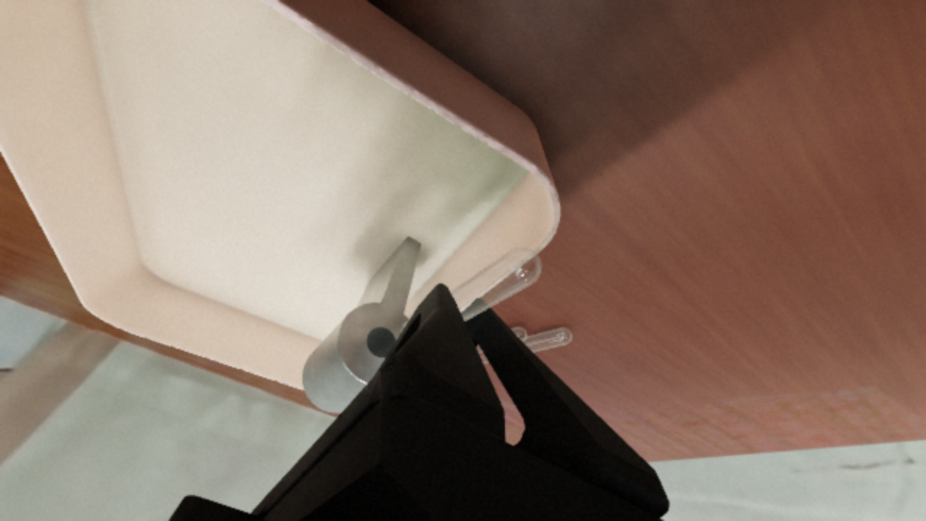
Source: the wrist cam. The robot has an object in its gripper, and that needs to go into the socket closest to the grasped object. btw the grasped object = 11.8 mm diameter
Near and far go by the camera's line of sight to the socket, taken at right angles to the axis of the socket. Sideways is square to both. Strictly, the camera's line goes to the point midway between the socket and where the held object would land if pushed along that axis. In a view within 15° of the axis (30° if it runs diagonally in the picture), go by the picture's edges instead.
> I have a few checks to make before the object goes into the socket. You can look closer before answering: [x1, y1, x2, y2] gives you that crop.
[330, 260, 480, 410]
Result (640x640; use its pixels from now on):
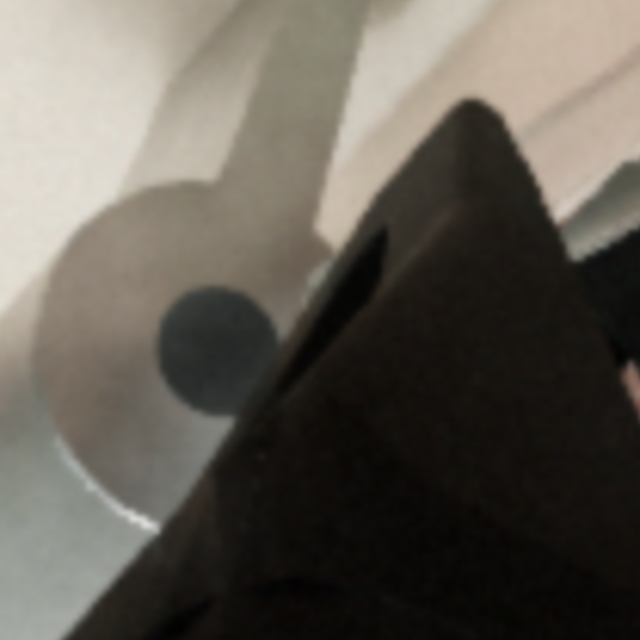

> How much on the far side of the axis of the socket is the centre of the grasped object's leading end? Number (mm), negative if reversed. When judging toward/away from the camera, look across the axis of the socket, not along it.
9.4

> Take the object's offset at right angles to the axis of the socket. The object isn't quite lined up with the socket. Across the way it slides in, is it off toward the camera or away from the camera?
away

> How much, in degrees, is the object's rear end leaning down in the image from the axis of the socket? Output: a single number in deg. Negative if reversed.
2

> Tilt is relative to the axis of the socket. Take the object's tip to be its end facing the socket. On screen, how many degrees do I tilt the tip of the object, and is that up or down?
2°, down

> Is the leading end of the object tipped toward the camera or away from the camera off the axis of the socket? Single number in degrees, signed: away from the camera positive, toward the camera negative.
4
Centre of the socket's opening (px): [220, 350]
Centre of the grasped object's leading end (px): [355, 315]
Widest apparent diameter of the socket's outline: 135 px
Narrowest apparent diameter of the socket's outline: 121 px
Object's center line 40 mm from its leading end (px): [580, 174]
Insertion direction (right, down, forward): [-0.57, 0.48, 0.67]
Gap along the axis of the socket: 8.1 mm
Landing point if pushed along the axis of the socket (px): [317, 342]
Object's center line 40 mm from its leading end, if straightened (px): [588, 145]
